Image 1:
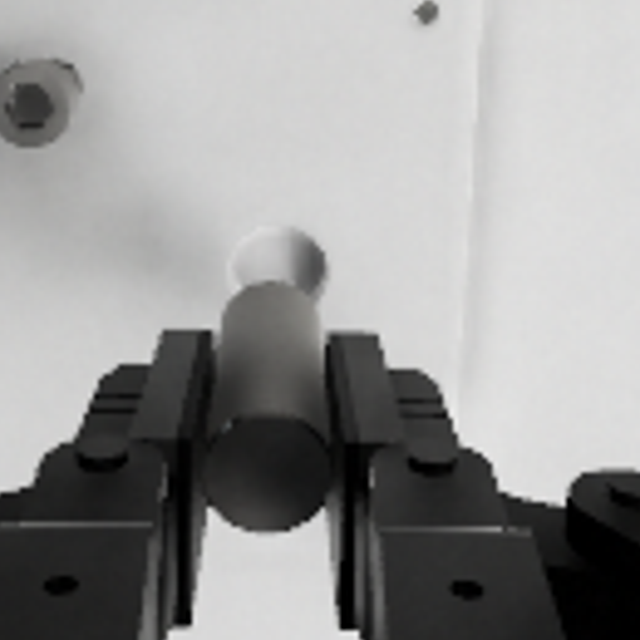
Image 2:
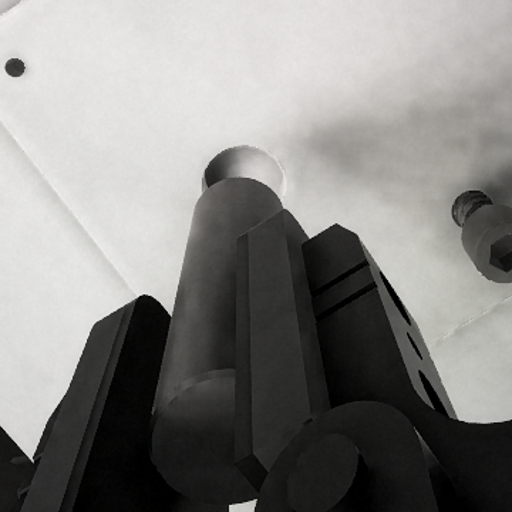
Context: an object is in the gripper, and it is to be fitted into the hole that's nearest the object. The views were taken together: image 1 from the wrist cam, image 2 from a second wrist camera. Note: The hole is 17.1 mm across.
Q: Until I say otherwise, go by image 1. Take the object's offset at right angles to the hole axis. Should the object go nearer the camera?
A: Yes
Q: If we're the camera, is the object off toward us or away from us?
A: away from us
